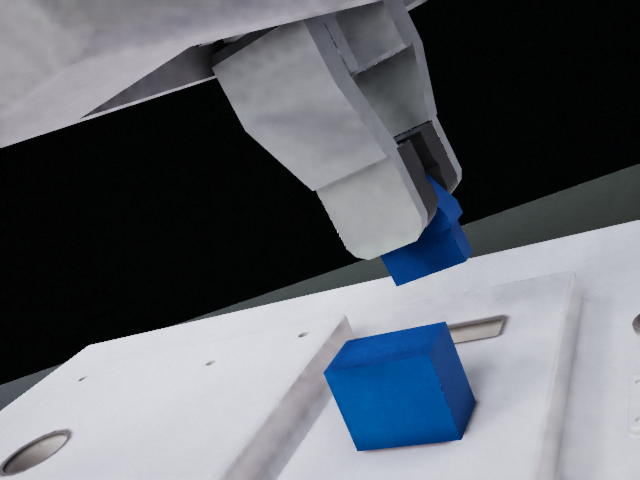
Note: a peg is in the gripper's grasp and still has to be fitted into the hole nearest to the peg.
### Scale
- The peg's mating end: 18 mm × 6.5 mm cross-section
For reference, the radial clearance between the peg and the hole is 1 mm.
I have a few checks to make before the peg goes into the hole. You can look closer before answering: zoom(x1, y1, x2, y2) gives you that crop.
zoom(330, 180, 520, 370)
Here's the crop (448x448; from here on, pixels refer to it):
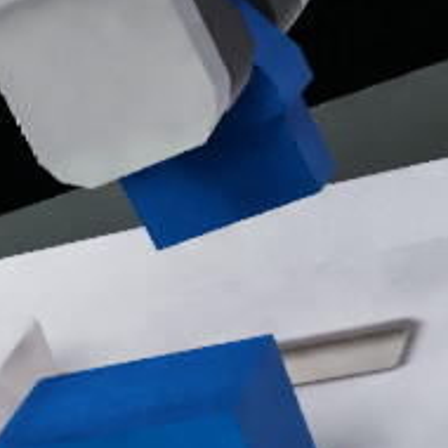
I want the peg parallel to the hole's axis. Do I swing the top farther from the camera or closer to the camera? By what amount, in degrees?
3° closer
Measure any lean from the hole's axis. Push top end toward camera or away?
toward
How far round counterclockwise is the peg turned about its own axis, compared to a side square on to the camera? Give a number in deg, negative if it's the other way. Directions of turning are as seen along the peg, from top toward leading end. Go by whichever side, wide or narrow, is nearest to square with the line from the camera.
-23
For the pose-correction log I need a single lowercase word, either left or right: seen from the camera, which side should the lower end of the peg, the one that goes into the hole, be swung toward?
left
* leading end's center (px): [245, 210]
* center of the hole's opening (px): [303, 361]
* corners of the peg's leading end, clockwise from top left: [175, 226], [336, 166], [322, 191], [157, 252]
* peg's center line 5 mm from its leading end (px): [222, 164]
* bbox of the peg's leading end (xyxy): [157, 166, 336, 252]
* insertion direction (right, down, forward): [0.37, 0.90, 0.22]
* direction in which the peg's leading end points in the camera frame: [0.47, 0.87, 0.15]
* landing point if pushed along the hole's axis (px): [302, 362]
